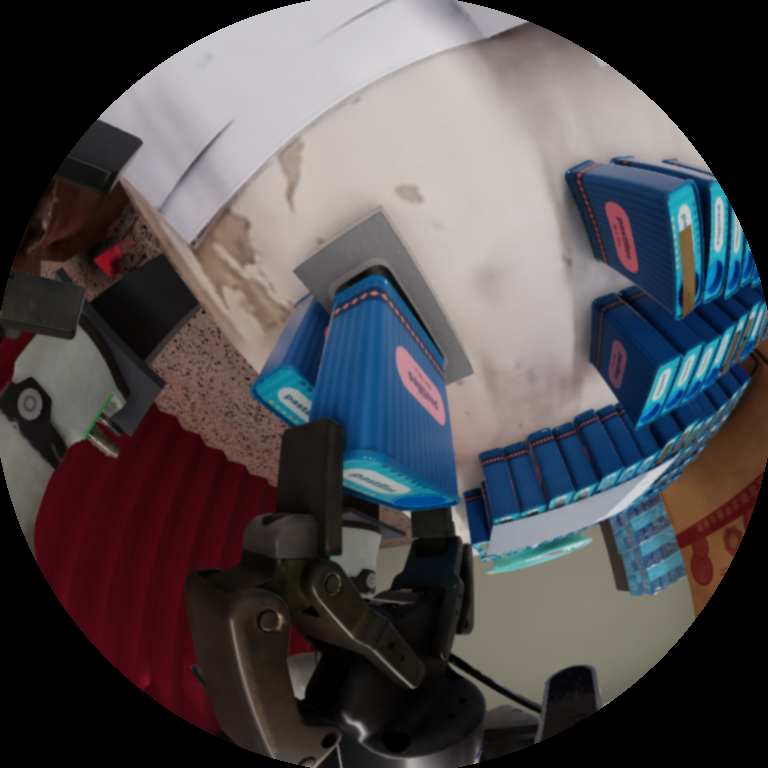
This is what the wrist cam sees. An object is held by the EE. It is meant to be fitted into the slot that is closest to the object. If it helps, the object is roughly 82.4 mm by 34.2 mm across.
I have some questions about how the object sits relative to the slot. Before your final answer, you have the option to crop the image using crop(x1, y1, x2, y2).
crop(210, 110, 580, 480)
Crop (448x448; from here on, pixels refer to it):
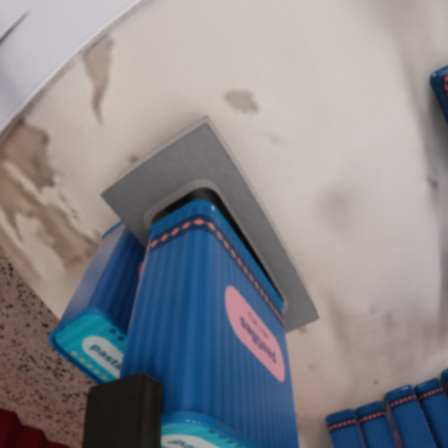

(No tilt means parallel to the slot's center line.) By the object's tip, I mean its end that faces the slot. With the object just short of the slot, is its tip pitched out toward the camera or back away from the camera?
Out toward the camera

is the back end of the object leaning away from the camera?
yes

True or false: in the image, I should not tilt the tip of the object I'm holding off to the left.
False

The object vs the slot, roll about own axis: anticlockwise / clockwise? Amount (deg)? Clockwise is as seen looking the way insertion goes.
1 deg anticlockwise

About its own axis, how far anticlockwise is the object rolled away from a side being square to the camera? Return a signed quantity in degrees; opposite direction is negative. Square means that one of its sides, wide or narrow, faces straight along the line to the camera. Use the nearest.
+31

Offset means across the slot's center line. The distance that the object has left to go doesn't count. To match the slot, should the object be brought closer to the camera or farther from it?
Farther

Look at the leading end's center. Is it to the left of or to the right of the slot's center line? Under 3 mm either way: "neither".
neither
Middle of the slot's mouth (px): (222, 266)
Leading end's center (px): (222, 271)
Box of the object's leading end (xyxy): [151, 198, 281, 323]
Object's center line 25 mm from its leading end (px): (223, 310)
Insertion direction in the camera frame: [0.00, -0.68, 0.73]
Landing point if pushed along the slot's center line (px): (222, 264)
